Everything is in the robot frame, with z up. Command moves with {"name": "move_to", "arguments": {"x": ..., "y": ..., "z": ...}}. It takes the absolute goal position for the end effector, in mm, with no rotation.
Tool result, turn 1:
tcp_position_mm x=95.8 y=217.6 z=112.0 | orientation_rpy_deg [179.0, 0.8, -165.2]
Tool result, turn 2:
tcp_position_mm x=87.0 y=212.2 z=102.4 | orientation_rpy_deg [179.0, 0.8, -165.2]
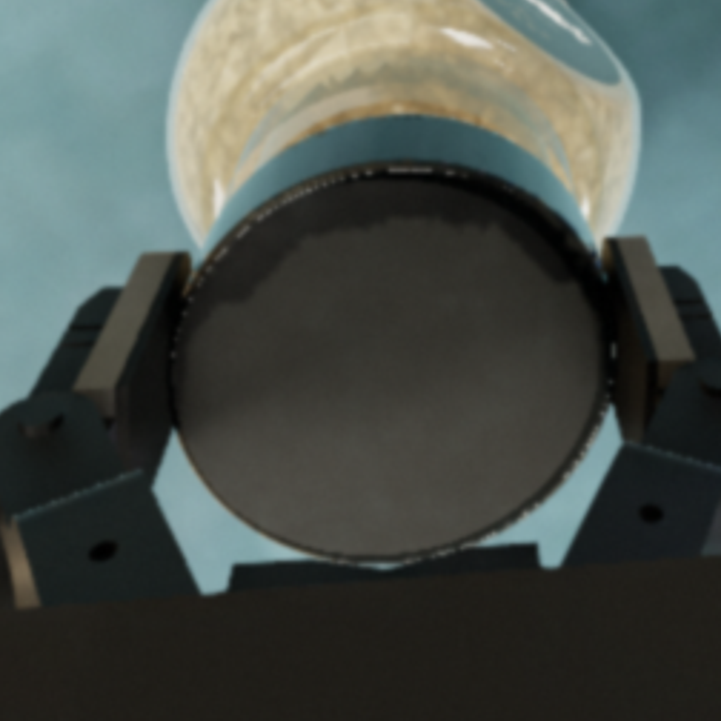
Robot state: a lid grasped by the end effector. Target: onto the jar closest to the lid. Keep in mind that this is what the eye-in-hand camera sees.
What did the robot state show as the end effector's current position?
x=87.0 y=212.2 z=102.4
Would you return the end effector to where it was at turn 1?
{"name": "move_to", "arguments": {"x": 95.8, "y": 217.6, "z": 112.0}}
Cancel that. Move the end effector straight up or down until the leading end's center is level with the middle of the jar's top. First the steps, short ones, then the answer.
Now at x=87.0 y=212.2 z=102.4
Move by x=0.0 y=0.0 z=-4.1
x: 87.0 + 0.0 = 87.0
y: 212.2 + 0.0 = 212.2
z: 102.4 - 4.1 = 98.3
Final answer: {"name": "move_to", "arguments": {"x": 87.0, "y": 212.2, "z": 98.3}}
